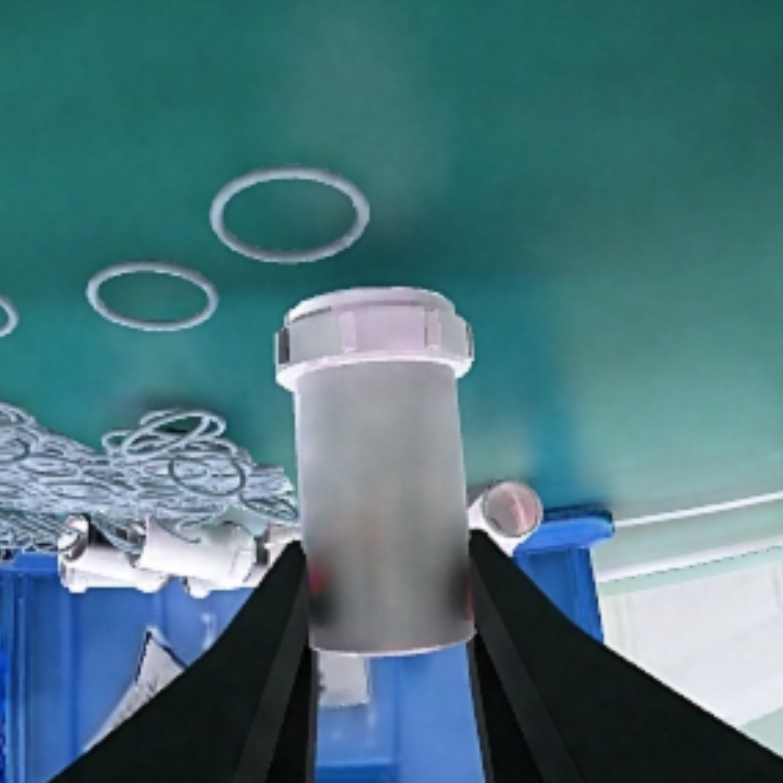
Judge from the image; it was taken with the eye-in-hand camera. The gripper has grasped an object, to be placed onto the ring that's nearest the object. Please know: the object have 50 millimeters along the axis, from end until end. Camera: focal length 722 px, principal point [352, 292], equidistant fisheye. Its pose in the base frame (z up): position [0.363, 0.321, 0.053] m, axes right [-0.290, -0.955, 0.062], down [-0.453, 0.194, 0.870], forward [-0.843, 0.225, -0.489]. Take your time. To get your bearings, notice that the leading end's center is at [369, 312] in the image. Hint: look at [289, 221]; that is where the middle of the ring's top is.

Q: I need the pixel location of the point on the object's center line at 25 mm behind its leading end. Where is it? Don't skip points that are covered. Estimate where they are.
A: [380, 473]
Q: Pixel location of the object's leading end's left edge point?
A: [283, 317]
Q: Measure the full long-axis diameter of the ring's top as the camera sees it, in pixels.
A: 160
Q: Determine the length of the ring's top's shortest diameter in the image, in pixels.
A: 93
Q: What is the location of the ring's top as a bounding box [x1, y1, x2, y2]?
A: [209, 170, 369, 264]
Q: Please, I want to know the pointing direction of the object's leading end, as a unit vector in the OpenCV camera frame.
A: [-0.06, -0.95, 0.31]
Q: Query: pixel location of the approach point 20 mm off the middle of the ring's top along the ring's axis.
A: [291, 342]
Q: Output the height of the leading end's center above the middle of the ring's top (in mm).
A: 11
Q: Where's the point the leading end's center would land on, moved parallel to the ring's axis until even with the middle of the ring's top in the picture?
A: [364, 255]
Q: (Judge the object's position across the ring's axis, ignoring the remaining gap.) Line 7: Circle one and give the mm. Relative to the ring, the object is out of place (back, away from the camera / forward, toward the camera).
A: Back, away from the camera, 11 mm
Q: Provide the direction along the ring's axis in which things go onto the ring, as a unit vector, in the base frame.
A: [0.00, 0.00, -1.00]
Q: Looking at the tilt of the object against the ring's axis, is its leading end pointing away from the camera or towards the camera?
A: towards
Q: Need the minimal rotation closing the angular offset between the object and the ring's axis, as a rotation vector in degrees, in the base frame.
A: [3, 11, 0]
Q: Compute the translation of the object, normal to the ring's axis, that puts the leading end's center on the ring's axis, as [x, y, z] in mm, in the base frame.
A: [13.6, 7.9, 0.0]
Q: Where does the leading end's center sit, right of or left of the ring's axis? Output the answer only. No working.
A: right
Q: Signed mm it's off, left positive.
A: -11 mm
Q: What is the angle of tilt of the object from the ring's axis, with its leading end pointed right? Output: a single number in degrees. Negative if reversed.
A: 0
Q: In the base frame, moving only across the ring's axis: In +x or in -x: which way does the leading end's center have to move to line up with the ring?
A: +x
